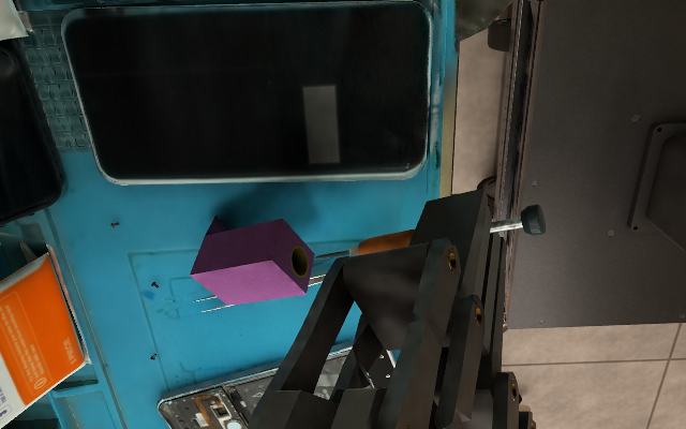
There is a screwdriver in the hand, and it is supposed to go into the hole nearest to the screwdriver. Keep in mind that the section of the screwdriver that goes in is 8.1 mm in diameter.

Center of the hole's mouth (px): (299, 261)
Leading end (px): (314, 258)
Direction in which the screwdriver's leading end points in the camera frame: [-0.83, 0.19, 0.53]
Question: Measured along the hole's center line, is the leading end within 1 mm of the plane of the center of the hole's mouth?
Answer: No
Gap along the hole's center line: 0.83 cm
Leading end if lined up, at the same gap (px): (315, 259)
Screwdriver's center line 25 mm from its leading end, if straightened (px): (364, 249)
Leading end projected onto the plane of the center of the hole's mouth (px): (299, 260)
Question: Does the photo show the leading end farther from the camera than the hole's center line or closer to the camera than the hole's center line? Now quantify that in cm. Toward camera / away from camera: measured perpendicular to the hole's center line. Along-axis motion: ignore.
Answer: 0.01 cm closer
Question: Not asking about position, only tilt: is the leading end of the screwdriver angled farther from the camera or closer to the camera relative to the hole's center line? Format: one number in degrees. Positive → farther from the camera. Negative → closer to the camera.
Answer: 6
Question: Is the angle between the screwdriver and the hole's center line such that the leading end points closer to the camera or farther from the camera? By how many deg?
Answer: 6 degrees farther
